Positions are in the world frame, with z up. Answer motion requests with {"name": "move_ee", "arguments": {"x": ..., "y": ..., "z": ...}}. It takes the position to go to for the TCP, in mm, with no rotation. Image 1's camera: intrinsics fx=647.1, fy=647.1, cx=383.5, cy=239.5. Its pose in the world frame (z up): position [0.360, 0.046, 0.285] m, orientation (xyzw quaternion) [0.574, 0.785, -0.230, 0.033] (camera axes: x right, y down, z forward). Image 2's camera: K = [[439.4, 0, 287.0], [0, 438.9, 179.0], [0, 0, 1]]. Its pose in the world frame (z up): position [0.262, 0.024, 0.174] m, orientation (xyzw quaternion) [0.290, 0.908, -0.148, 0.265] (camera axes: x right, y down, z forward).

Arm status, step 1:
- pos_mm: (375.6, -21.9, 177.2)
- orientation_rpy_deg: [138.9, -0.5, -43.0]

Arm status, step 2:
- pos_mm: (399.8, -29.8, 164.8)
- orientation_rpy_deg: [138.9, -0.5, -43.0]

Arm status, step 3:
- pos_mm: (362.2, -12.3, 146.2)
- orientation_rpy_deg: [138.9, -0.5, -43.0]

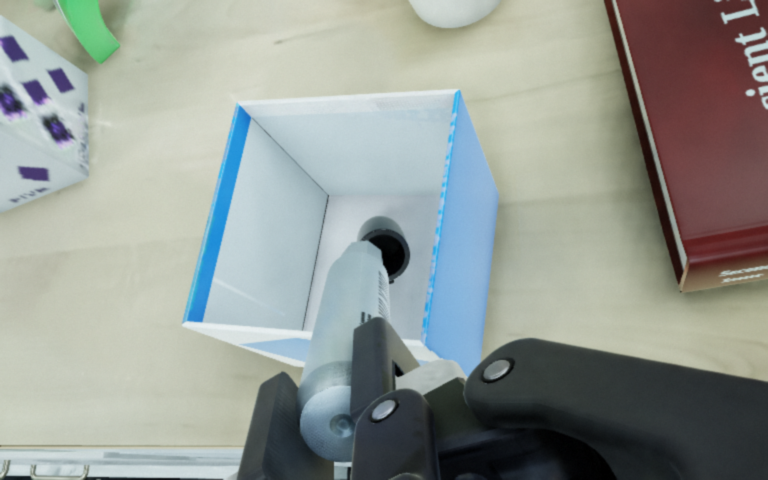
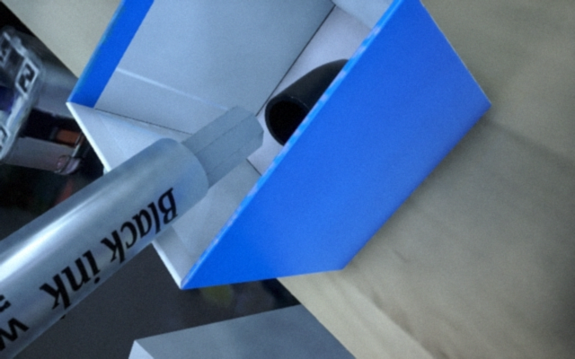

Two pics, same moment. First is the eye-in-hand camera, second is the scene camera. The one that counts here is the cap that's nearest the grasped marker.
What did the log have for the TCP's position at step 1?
(375.6, -21.9, 177.2)
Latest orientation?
[138.9, -0.5, -43.0]
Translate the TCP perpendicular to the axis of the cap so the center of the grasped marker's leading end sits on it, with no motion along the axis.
{"name": "move_ee", "arguments": {"x": 361.3, "y": -4.6, "z": 142.0}}
